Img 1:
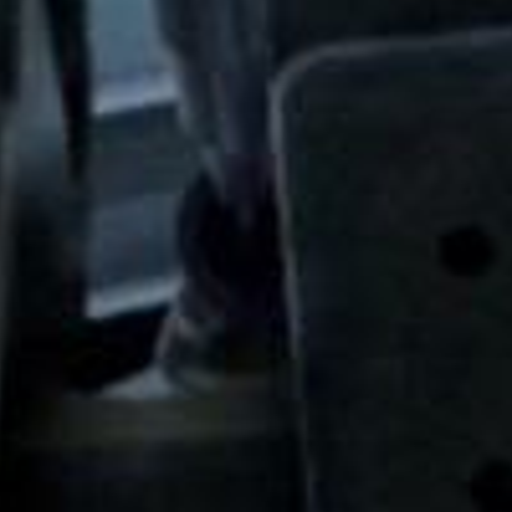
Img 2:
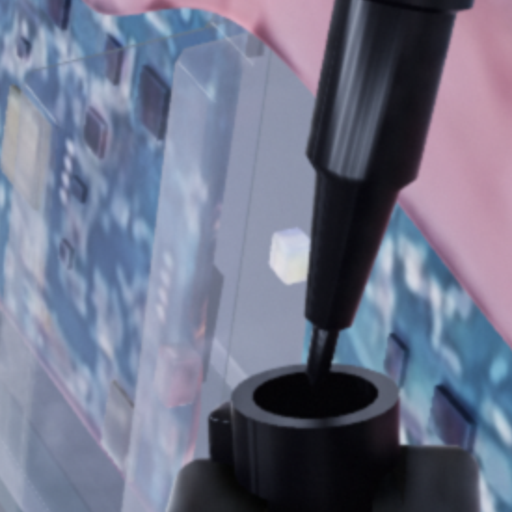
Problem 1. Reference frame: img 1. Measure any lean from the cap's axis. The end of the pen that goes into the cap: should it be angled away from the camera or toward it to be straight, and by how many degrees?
Away from the camera, 14°

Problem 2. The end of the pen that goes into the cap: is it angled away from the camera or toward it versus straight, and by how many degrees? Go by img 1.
Toward the camera, 14°
